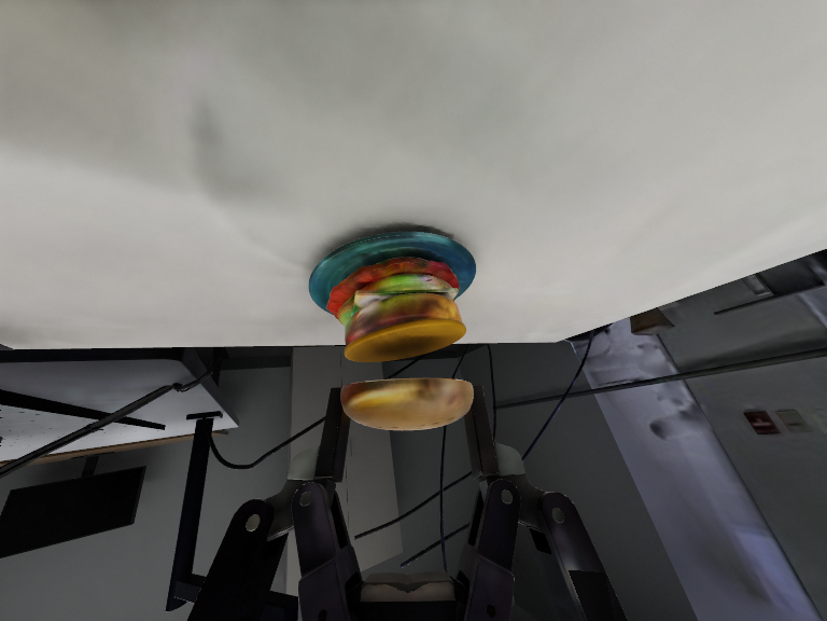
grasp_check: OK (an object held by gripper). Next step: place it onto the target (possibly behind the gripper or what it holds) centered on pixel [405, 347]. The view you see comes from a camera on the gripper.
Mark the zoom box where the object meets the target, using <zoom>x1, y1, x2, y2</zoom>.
<zoom>290, 230, 500, 440</zoom>
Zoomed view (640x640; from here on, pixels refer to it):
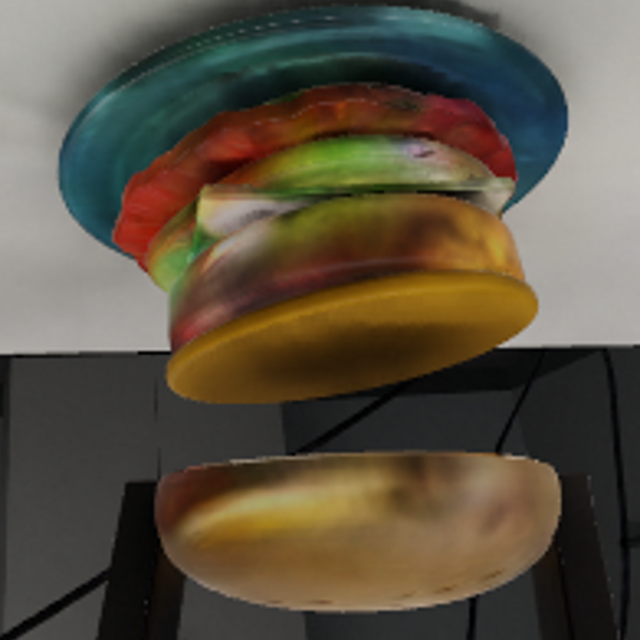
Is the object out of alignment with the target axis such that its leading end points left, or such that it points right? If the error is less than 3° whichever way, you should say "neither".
Right
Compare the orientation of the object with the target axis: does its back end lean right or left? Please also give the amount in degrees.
Left, 8°
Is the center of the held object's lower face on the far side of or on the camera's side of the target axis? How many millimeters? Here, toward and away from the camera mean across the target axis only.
Can't tell exactly from this view: probably between 7.0 mm to the camera's side and 3.0 mm to the far side. A closer look or another angle would help.
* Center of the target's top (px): (351, 358)
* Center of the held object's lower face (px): (360, 472)
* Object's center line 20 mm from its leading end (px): (362, 598)
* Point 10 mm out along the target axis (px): (359, 411)
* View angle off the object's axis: 85°
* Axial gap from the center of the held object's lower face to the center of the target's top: 20.6 mm
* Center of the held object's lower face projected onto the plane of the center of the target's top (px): (343, 358)
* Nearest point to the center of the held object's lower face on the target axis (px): (368, 471)
